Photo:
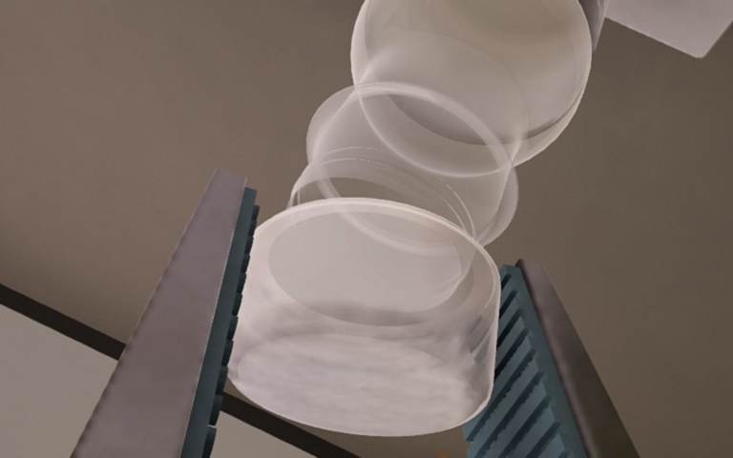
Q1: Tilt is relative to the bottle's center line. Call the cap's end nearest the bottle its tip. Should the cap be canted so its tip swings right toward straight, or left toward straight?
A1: Right
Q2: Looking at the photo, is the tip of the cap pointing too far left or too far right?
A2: It's pointing too far left.
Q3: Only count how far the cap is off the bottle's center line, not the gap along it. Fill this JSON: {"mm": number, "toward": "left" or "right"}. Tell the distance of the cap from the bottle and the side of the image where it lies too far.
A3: {"mm": 1.9, "toward": "right"}
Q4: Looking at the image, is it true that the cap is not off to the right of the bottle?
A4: No
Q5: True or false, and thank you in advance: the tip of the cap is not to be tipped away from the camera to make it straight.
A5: False
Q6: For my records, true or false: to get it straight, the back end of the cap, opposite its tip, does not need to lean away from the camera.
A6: True
